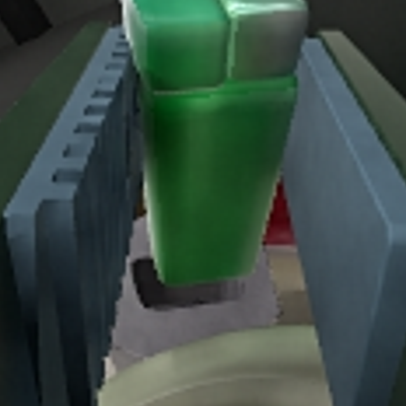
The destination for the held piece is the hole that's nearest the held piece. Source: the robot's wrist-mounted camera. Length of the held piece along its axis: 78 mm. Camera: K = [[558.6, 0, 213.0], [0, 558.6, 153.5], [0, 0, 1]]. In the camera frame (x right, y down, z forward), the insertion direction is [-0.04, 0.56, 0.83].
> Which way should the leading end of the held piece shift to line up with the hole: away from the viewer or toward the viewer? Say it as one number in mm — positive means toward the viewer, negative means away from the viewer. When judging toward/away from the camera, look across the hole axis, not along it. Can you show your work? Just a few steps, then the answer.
Leading end at [202, 264], hole at [187, 278]
Gap along the axis ≈ 3.6 mm
Pushed straight in, it lands at [202, 270]
Its miss has a component of 8.5 px away from the viewer
Scale that way ≈ 4.1 px/mm
Offset = 8.5 / 4.1 = 2.1 mm
Answer: 2.1
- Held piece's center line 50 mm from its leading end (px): [215, 136]
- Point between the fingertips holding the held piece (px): [212, 108]
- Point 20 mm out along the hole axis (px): [187, 241]
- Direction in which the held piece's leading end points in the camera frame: [-0.06, 0.56, 0.83]
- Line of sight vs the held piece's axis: 23°
